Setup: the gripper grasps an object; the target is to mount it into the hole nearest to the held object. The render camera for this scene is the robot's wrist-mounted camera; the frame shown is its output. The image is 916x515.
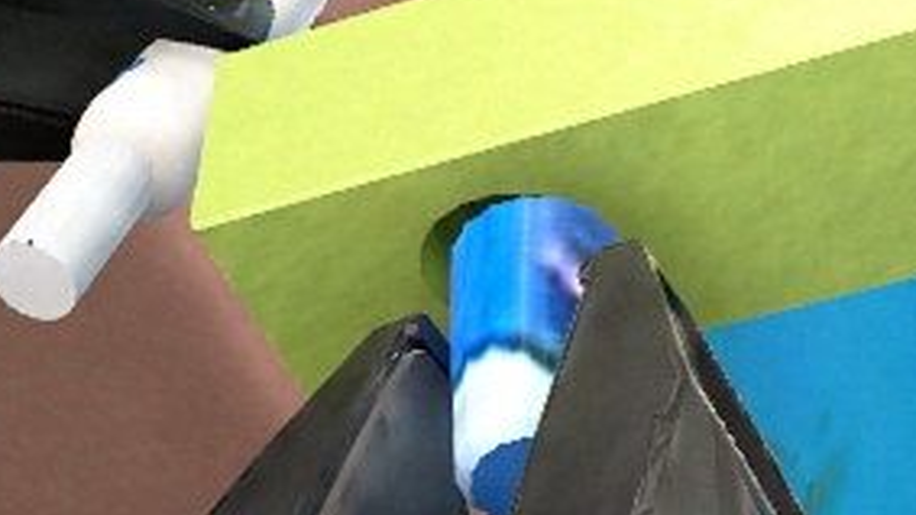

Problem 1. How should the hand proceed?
Tilt the object's back end 5° farther from the camera, pivoting on its leading end. Move the object 2 mm left and 6 mm farther from the camera. Then guide it straight in.

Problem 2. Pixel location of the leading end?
(538, 259)

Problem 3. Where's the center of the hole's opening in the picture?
(513, 261)

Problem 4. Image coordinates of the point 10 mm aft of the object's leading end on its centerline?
(537, 370)

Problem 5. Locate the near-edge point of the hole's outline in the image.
(513, 192)

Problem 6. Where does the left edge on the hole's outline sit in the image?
(418, 261)

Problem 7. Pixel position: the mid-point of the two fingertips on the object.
(522, 300)

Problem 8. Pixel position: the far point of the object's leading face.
(537, 325)

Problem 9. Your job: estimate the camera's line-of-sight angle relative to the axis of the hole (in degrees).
46°

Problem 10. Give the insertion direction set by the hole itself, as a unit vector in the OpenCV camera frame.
[0.00, -0.65, 0.76]

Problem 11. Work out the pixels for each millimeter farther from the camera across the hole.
10.6

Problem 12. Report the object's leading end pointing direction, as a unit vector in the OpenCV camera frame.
[0.01, -0.58, 0.82]

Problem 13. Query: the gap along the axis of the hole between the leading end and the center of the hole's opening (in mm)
5 mm

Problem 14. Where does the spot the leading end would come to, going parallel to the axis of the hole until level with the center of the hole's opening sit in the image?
(537, 199)

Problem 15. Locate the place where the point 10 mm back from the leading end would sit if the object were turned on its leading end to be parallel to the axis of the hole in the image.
(538, 381)
